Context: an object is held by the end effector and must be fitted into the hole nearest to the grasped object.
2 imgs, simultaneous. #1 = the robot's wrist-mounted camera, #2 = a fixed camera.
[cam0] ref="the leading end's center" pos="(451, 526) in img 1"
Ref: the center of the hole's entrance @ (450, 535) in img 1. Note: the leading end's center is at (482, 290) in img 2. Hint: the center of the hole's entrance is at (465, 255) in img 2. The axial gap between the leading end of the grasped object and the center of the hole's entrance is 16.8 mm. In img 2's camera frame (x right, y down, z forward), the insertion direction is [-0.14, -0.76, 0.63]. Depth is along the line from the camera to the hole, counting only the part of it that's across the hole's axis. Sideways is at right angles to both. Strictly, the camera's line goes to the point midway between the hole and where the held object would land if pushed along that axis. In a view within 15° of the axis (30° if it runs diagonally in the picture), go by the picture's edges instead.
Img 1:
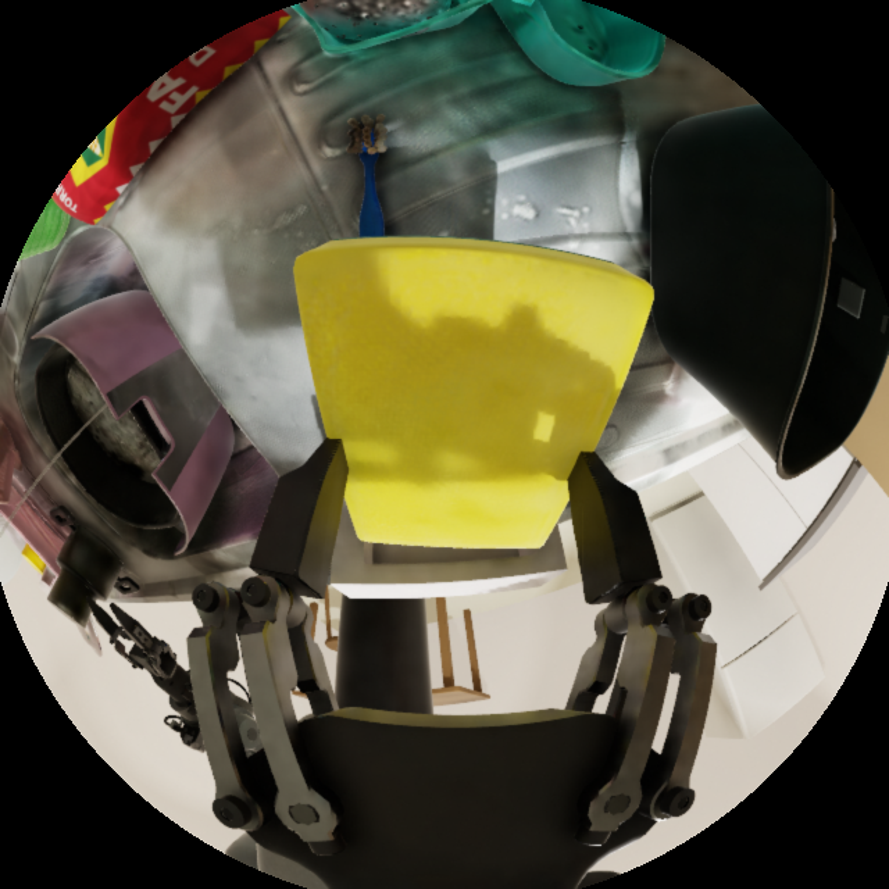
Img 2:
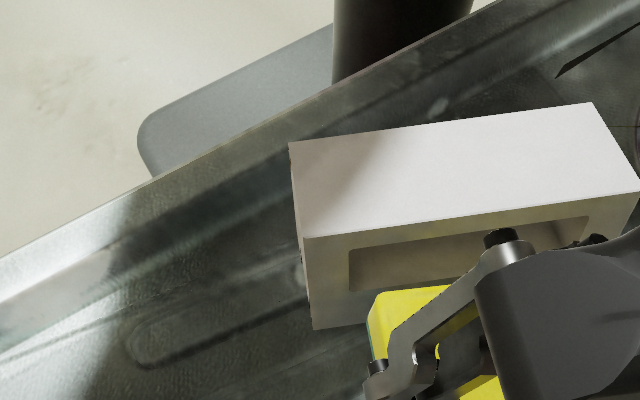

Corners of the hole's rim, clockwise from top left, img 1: (365, 511), (528, 505), (537, 554), (363, 564)
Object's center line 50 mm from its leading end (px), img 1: (460, 448)
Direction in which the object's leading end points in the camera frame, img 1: [-0.04, 0.72, 0.69]
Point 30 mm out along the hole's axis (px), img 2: (490, 326)
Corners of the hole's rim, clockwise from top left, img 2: (348, 249), (591, 214), (570, 259), (349, 292)
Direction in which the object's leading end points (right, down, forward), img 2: [-0.15, -0.86, 0.48]
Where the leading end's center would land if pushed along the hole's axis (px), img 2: (469, 252)
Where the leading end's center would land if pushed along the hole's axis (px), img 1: (448, 538)
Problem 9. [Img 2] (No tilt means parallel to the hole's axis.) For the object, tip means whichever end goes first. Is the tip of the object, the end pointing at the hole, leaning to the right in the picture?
Yes
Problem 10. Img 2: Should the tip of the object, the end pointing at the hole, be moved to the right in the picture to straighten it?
No
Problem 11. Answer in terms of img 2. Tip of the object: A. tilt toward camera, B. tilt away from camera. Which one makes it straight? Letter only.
B
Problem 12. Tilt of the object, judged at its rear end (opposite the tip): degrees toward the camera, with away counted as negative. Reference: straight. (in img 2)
-10.2°
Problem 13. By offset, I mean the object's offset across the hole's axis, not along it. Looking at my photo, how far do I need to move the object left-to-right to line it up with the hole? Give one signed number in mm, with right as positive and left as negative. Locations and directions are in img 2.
-1.5 mm
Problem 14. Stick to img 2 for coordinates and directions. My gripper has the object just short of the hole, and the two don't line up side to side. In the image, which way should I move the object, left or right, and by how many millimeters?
Left, 1.5 mm
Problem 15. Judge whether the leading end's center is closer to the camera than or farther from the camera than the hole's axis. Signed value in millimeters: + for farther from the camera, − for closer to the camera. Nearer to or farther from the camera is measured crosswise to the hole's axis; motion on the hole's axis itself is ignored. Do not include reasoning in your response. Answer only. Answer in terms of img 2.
-1.2
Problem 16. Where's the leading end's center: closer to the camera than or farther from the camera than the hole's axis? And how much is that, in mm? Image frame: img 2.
Closer, 1.2 mm
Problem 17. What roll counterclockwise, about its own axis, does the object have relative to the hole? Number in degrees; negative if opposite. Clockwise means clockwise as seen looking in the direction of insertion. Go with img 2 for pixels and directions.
-6.2
